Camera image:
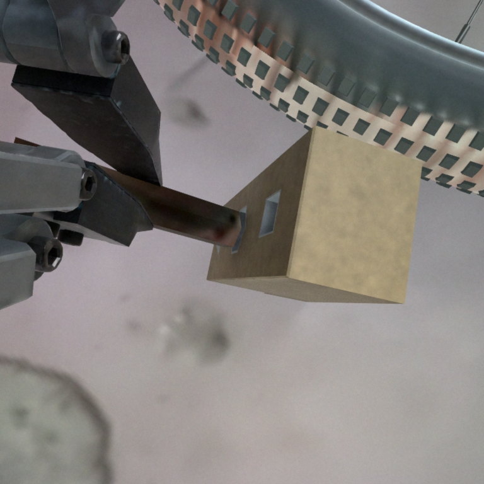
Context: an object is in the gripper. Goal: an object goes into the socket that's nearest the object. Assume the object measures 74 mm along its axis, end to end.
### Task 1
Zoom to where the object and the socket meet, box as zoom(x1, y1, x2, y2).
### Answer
zoom(100, 140, 270, 310)
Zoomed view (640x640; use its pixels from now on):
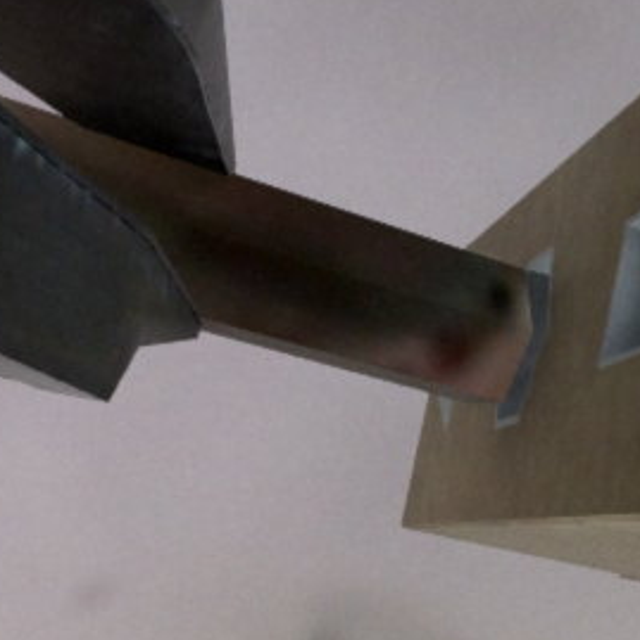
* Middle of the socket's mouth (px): [523, 339]
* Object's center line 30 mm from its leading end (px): [211, 263]
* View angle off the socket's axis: 77°
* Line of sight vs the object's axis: 63°
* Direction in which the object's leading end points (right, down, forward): [0.85, 0.21, 0.49]
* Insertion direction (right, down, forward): [0.94, 0.23, 0.24]
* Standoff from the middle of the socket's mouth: 2.6 mm
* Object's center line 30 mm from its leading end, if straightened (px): [199, 262]
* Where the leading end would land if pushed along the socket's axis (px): [522, 343]
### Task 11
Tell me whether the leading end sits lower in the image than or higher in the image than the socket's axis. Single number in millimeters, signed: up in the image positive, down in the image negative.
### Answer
-0.5
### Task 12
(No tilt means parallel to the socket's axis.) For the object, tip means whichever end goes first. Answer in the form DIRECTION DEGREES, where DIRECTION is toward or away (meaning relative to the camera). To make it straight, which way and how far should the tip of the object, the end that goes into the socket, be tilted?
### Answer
toward 15
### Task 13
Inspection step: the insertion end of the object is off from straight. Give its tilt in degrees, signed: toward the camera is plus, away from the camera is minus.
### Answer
-15°
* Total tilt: 15°
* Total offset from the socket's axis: 0.5 mm
